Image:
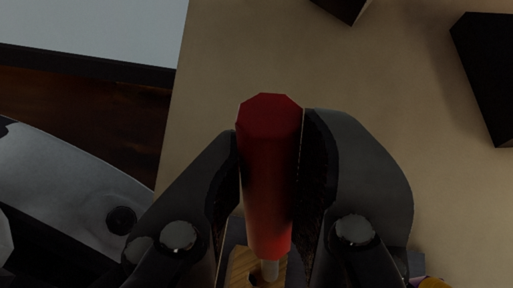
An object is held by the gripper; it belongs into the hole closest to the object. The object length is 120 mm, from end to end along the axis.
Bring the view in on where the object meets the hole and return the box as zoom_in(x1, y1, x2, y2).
zoom_in(210, 188, 310, 288)
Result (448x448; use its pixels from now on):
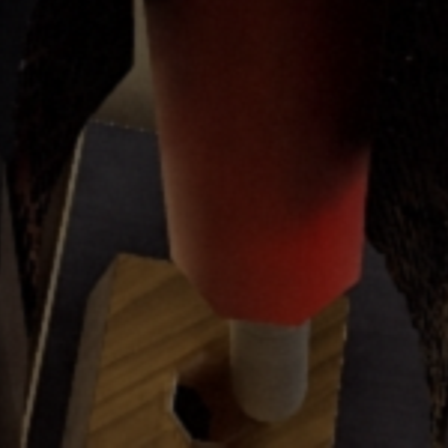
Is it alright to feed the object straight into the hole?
No. Tilt the object's rear end 11° right and 14° down in the image, pivoting on its leading end. Move the object 3.6 mm left. Then guide it straight in.
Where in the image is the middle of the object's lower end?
[269, 387]
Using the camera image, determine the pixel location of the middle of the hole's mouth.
[217, 397]
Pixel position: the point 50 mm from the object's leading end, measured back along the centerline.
[269, 190]
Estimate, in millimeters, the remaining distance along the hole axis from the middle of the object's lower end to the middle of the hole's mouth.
Hard to tell from nearly end-on: roughly 0 to 20 mm. A look from the side would help.
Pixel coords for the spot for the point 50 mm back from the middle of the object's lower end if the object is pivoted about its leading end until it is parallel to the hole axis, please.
[384, 326]
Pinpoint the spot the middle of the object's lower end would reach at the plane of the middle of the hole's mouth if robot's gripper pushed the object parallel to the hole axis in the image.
[246, 399]
